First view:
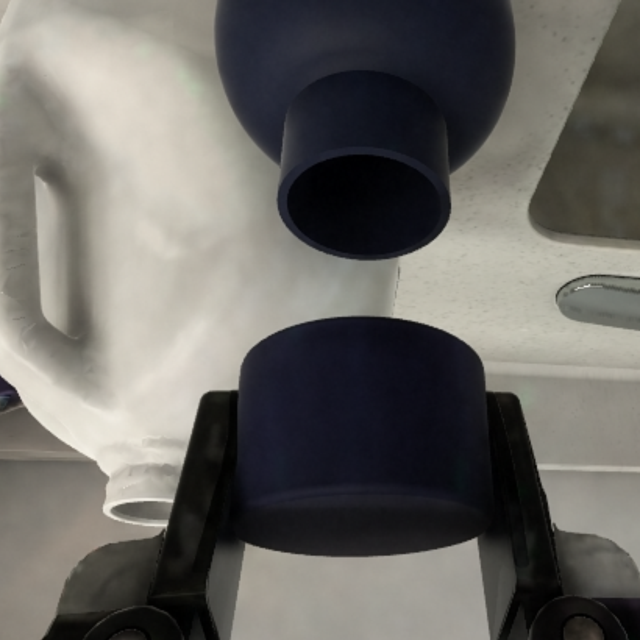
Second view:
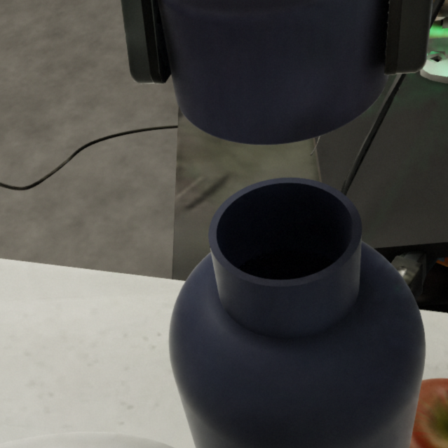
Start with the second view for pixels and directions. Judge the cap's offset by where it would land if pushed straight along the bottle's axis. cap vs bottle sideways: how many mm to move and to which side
1 mm, left
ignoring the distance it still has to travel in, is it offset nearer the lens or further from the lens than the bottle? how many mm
further from the lens, 4 mm
